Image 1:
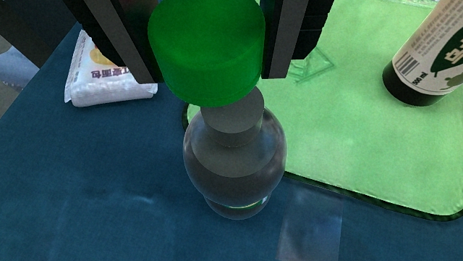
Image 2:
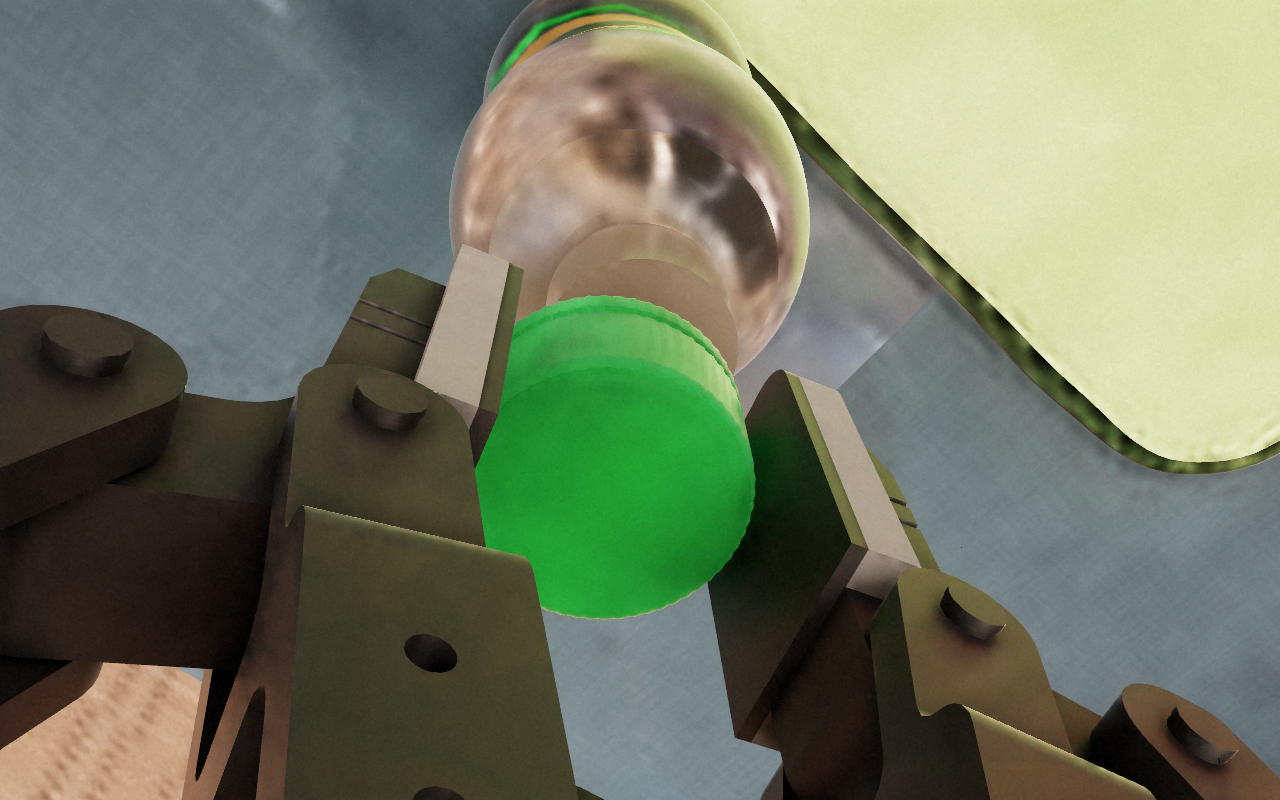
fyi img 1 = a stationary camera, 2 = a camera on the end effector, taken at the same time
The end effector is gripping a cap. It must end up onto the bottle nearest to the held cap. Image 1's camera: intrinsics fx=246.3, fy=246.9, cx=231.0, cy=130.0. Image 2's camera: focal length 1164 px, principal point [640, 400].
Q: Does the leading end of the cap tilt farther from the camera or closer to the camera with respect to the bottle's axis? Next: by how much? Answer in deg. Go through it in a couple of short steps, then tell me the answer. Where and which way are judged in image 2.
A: If it were straight, the cap would be seen about 27° from end-on
It's seen about 27° from end-on
Its rear end leans 27 - 27 = 0°
=> 0 degrees

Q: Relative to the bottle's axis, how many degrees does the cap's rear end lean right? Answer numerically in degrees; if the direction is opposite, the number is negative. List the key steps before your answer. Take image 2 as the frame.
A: Leading end at [603, 422]
10 mm back along its center line: [604, 465]
If it were straight, that would be at [603, 466]
The difference has a component of 1.1 px right
At about 9.64 px/mm, that's 1.1 / 9.64 = 0.1 mm
Its rear end leans asin(0.1 / 10) = 1° that way, so its leading end points left
=> 1
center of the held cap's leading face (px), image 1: [212, 66]
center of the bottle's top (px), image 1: [232, 103]
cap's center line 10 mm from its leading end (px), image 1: [208, 41]
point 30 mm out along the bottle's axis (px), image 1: [228, 49]
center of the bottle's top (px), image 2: [640, 351]
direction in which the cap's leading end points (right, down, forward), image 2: [-0.05, -0.43, 0.90]
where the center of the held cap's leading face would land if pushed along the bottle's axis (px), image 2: [602, 338]
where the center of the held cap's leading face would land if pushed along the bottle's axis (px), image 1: [218, 104]
